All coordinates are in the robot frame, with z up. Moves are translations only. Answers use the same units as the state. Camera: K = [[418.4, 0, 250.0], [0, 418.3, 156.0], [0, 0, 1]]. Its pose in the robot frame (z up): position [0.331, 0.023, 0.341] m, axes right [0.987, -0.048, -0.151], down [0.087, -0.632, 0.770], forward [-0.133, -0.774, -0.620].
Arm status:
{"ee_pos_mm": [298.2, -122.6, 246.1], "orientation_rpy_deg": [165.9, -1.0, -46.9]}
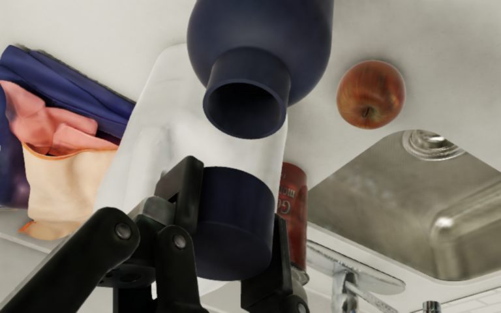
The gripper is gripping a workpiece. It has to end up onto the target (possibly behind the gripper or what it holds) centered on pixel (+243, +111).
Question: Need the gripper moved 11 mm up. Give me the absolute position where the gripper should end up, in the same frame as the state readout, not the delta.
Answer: [298.2, -122.6, 257.1]
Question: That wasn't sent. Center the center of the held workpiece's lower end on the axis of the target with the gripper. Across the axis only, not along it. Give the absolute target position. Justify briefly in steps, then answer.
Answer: Now at [298.2, -122.6, 246.1]
Move by [3.8, 17.8, 0.0]
x: 298.2 + 3.8 = 302.0
y: -122.6 + 17.8 = -104.8
z: 246.1 + 0.0 = 246.1
Final answer: [302.0, -104.8, 246.1]
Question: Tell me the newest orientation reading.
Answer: [165.9, -1.0, -46.9]
